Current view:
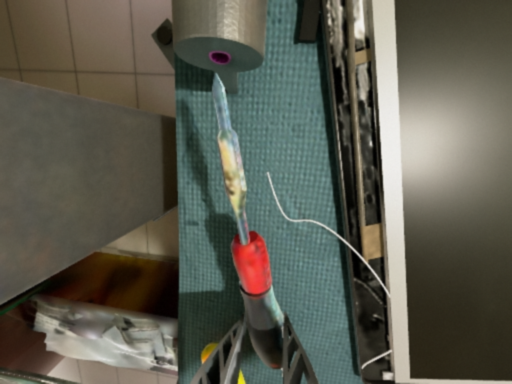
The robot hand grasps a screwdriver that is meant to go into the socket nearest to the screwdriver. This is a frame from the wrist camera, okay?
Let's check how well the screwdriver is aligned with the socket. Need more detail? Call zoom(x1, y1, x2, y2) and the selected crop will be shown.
zoom(160, 40, 280, 160)
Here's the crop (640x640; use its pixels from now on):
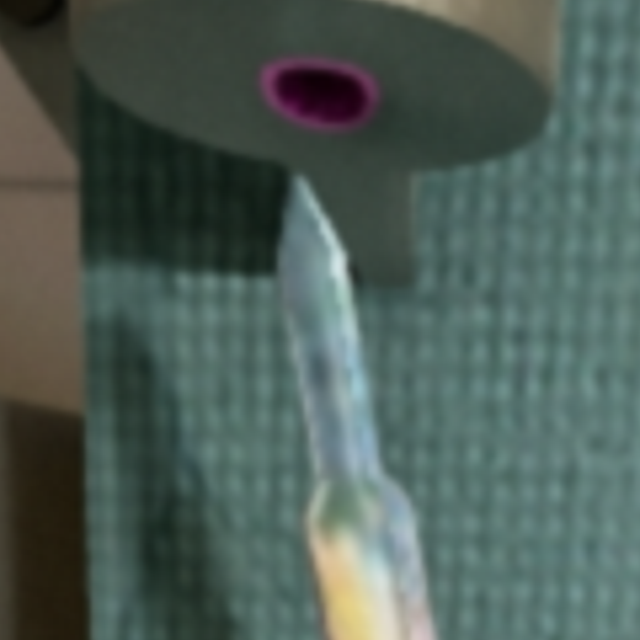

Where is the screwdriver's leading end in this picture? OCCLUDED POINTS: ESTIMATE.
(294, 177)

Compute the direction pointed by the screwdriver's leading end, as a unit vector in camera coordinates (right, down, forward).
[-0.19, -0.91, -0.37]

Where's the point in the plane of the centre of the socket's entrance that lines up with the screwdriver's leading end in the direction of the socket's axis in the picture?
(294, 105)

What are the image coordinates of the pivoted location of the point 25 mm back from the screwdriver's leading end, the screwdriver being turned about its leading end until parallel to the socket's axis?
(291, 553)

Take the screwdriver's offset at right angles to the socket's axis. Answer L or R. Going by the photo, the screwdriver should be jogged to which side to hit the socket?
R

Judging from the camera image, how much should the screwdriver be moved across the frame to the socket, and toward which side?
2 mm toward the right

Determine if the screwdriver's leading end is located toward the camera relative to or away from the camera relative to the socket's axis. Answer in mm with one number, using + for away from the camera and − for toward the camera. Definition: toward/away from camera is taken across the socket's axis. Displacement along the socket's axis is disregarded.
2

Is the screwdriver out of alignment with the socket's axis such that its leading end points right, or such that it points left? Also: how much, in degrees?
Left, 16°
